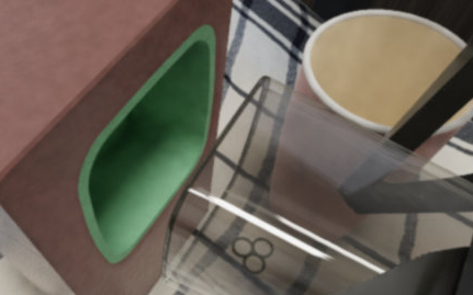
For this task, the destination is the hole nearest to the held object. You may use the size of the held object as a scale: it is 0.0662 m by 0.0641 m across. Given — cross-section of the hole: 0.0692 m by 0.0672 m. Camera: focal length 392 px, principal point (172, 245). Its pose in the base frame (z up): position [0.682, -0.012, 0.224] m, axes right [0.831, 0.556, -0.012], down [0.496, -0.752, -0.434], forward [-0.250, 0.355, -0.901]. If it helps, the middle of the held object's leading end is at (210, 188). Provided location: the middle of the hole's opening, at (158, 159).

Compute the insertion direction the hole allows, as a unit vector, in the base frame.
[-1.00, 0.00, 0.00]

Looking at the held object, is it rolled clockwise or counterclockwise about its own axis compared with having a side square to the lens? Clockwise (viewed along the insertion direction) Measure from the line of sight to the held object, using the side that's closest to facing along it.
Clockwise

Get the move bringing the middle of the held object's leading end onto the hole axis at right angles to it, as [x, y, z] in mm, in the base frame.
[0.0, 0.6, -0.3]

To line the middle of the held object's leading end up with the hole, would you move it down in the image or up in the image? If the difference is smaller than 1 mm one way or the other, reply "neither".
neither

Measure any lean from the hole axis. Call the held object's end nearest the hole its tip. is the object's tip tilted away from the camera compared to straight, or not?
no

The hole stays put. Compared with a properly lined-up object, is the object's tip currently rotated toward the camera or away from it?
The tip is rotated 4° toward the camera.

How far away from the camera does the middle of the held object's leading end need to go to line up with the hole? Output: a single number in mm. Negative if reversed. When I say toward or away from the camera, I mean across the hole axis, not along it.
0.6

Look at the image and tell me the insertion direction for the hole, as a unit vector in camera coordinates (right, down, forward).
[-0.83, -0.50, 0.25]

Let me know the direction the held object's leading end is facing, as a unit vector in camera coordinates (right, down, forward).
[-0.86, -0.48, 0.18]

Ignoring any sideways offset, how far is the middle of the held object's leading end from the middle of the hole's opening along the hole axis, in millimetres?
22.5 mm

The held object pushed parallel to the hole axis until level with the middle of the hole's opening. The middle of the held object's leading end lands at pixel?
(157, 160)
